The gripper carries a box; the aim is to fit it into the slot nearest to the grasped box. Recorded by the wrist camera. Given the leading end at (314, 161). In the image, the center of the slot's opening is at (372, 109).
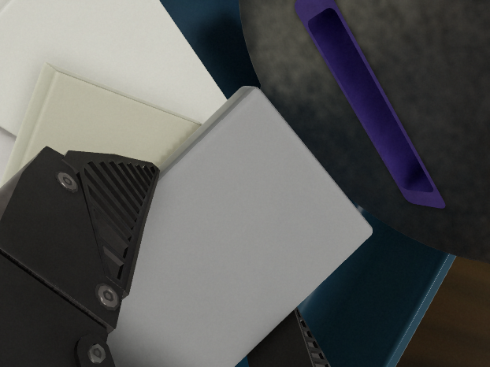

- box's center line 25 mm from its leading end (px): (268, 205)
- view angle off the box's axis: 79 degrees
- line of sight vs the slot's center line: 56 degrees
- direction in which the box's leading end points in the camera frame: [0.72, -0.69, 0.00]
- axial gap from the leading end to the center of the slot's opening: 27.8 mm
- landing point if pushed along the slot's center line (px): (362, 119)
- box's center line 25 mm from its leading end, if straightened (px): (267, 202)
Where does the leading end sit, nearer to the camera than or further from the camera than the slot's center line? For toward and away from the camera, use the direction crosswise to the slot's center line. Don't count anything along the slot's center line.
further
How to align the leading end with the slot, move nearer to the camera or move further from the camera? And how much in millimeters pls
nearer, 9.0 mm
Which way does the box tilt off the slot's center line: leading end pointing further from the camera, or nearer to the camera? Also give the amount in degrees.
nearer, 12 degrees
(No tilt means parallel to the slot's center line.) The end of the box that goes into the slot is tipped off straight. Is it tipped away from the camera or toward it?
toward
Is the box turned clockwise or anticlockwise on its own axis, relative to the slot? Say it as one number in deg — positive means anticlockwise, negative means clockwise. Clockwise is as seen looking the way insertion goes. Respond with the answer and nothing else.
-5
